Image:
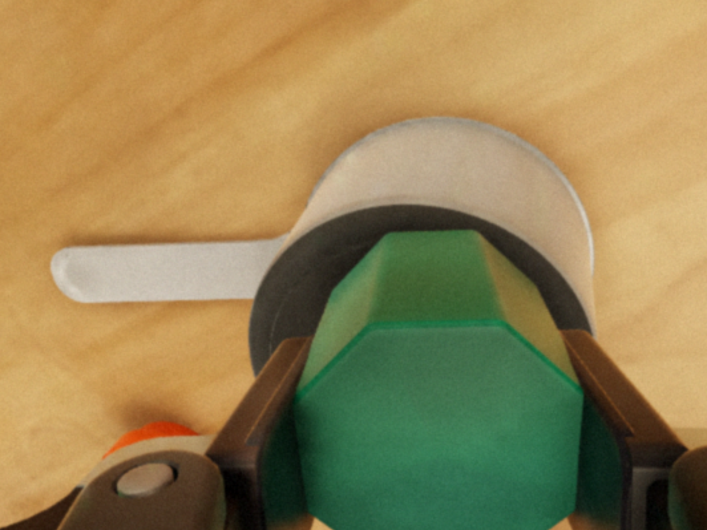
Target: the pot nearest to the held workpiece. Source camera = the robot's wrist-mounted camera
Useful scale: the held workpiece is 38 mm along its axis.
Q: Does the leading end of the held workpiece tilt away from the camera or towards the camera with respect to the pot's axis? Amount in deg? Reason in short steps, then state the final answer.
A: If it were straight, the held workpiece would be seen about 31° from end-on
It's seen about 26° from end-on
Its tail end leans 31 - 26 = 5° towards the camera, so its leading end points away from the camera
=> Away, 5°
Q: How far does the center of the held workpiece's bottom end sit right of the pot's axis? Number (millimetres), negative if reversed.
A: 1.6
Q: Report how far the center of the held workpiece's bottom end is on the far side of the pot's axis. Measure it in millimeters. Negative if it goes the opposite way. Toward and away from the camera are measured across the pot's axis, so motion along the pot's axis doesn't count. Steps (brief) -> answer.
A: Leading end at (432, 326), pot at (411, 380)
Gap along the axis ≈ 3.8 mm
Pushed straight on, it lands at (435, 316)
Its miss has a component of 67.6 px towards the camera
Scale that way ≈ 4.22 px/mm
Offset = 67.6 / 4.22 = 16.0 mm
=> -16.0
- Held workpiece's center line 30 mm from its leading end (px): (436, 420)
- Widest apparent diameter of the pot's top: 303 px
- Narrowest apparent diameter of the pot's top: 247 px
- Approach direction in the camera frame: [0.18, -0.42, 0.89]
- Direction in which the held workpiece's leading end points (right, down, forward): [0.05, -0.35, 0.93]
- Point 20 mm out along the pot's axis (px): (394, 446)
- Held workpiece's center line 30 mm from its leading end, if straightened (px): (408, 432)
